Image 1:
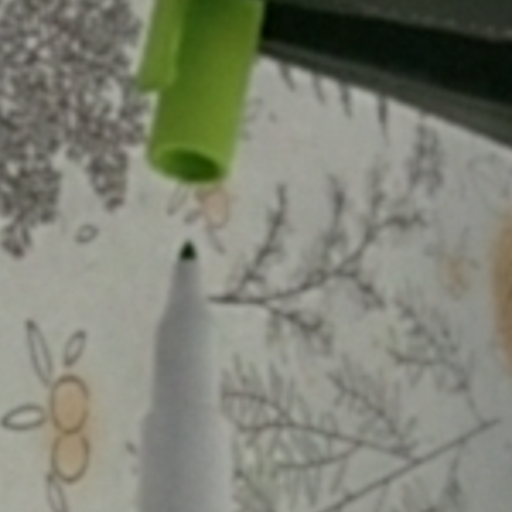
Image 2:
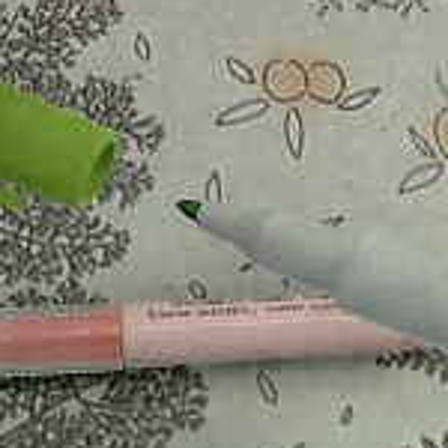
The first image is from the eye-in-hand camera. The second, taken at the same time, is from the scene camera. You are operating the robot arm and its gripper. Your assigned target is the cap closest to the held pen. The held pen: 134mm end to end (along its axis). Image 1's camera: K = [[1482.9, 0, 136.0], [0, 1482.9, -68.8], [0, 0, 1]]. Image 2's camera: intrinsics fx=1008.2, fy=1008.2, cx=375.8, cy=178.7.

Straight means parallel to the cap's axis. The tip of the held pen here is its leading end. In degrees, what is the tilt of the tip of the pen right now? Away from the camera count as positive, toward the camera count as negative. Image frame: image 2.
+13°
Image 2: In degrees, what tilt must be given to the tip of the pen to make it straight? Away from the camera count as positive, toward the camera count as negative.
-13°
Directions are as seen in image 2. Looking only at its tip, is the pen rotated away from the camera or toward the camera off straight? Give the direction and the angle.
Away from the camera, 13°
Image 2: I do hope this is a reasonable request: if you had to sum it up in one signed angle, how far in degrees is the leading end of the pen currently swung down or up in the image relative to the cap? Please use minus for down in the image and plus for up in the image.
-2°
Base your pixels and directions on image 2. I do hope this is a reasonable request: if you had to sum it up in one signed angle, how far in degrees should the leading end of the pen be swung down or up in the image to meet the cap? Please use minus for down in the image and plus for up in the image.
+2°
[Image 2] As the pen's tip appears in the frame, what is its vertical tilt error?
Tip tilted down
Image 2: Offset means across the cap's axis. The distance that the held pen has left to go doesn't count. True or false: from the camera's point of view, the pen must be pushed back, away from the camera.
True
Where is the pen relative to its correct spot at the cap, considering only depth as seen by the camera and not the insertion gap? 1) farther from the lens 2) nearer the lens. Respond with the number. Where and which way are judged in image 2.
2
